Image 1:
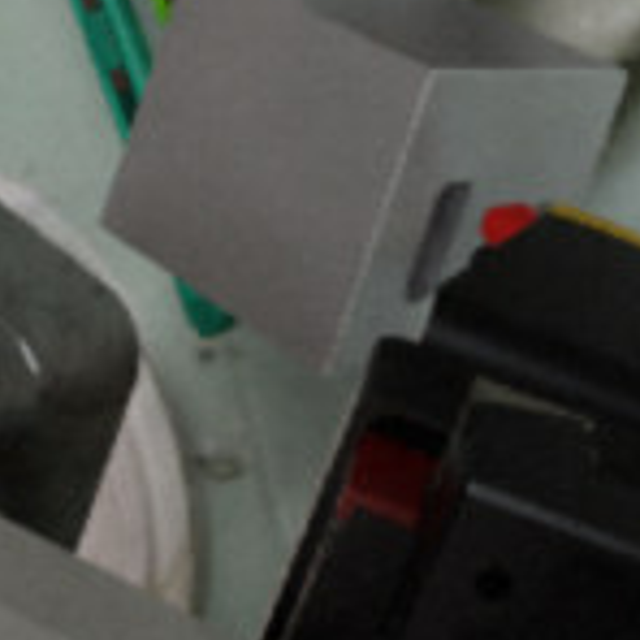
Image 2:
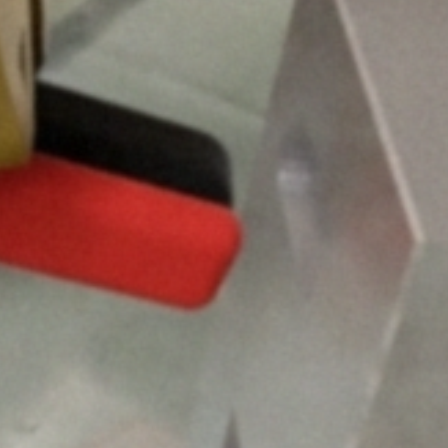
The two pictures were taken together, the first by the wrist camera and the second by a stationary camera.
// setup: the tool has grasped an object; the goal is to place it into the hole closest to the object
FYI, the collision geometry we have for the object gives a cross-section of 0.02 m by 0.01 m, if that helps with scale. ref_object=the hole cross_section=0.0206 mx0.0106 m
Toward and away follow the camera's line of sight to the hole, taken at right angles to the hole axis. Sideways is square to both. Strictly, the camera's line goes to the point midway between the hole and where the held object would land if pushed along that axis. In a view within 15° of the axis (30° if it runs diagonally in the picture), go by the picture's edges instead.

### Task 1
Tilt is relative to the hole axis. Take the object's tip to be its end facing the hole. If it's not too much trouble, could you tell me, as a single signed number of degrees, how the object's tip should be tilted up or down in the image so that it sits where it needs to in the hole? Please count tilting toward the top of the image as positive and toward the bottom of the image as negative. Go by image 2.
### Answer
+15°
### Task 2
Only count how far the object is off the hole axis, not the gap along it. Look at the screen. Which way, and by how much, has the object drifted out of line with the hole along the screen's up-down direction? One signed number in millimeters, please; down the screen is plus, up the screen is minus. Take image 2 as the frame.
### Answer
+3 mm
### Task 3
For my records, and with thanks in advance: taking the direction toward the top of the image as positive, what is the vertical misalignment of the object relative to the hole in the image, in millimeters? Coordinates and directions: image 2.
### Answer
-3 mm
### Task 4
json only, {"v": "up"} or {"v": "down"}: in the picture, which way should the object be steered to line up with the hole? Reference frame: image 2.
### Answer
{"v": "up"}
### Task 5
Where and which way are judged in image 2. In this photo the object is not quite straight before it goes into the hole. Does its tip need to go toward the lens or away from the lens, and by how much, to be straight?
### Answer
Toward the lens, 2°
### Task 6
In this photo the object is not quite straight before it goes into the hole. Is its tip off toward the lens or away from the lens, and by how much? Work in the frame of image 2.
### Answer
Away from the lens, 2°
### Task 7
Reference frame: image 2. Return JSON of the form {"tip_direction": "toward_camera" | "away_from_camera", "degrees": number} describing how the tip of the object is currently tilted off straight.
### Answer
{"tip_direction": "away_from_camera", "degrees": 2}
